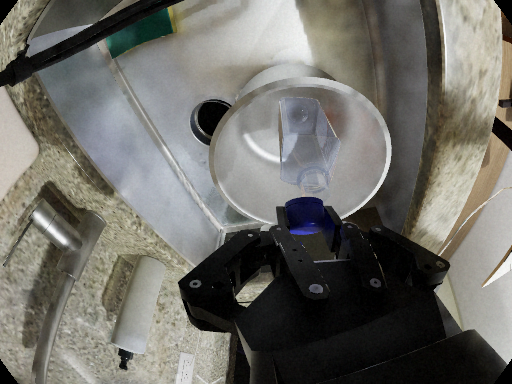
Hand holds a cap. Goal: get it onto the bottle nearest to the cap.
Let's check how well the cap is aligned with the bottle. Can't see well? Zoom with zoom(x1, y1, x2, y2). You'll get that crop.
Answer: zoom(250, 150, 360, 260)
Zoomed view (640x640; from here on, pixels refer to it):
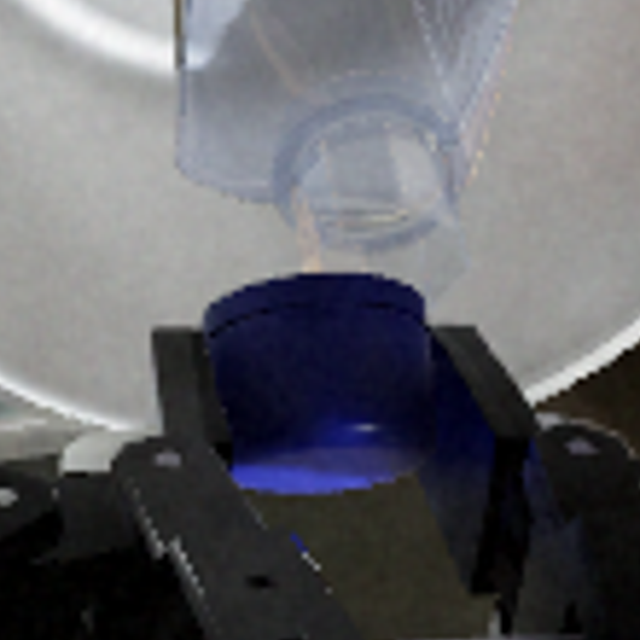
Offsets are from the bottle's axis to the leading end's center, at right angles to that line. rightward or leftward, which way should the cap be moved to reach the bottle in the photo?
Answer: rightward
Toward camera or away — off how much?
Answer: 5.2 mm toward the camera.
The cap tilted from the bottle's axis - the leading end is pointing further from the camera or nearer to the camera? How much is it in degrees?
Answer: 21° nearer
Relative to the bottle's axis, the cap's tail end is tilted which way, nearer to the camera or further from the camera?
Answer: further
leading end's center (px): (313, 317)
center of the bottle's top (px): (389, 268)
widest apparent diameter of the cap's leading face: 226 px
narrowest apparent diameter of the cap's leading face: 82 px
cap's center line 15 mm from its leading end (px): (320, 420)
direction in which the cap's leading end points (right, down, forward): [0.01, -0.91, 0.42]
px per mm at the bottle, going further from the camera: 4.7
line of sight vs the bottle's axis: 46°
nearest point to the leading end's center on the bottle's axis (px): (400, 327)
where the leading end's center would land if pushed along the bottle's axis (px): (305, 258)
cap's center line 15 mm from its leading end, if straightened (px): (323, 401)
